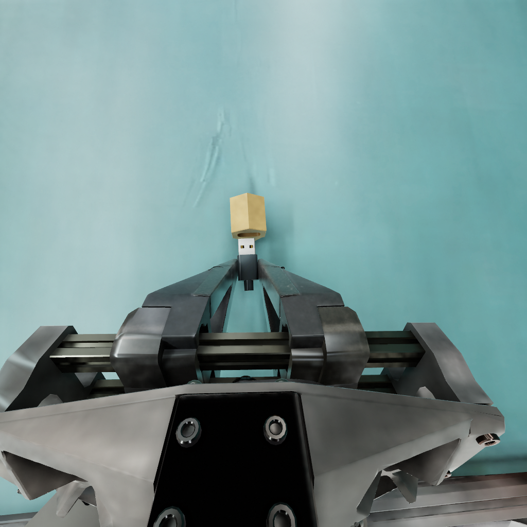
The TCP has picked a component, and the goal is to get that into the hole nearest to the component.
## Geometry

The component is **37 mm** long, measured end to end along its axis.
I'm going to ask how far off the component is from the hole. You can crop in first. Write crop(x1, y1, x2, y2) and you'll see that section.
crop(190, 210, 290, 310)
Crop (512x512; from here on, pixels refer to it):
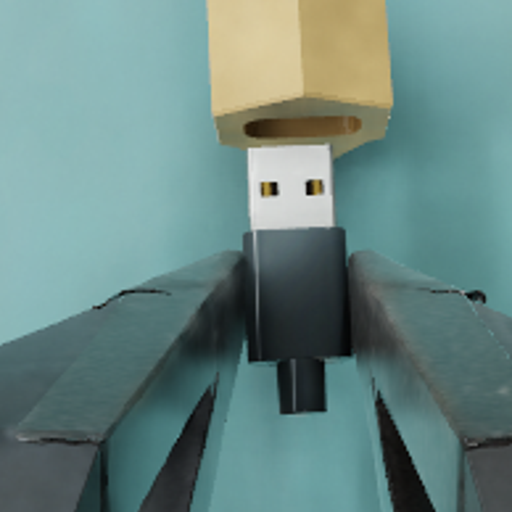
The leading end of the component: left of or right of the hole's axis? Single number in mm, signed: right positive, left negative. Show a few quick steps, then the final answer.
Leading end at (289, 151), hole at (302, 127)
Gap along the axis ≈ 5.0 mm
Pushed straight in, it lands at (288, 116)
Its miss has a component of 14.2 px left
Scale that way ≈ 6.98 px/mm
Offset = 14.2 / 6.98 = 2.0 mm
Final answer: -2.0
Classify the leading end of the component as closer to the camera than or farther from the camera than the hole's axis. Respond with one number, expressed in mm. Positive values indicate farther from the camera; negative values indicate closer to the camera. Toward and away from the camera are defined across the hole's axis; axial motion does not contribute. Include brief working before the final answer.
Leading end at (289, 151), hole at (302, 127)
Gap along the axis ≈ 5.0 mm
Pushed straight in, it lands at (288, 116)
Its miss has a component of 11.6 px closer to the camera
Scale that way ≈ 2.1 px/mm
Offset = 11.6 / 2.1 = 5.5 mm
Final answer: -5.5
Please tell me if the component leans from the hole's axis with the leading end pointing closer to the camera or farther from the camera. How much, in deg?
Farther, 1 degree
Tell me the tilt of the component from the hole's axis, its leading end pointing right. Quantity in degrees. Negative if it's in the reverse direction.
0
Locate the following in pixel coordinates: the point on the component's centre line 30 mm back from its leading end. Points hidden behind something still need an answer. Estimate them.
(300, 363)
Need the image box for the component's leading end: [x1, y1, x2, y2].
[246, 144, 332, 157]
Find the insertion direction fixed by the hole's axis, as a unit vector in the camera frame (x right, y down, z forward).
[-0.07, -0.98, 0.17]
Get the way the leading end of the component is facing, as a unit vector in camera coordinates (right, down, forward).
[-0.06, -0.98, 0.19]
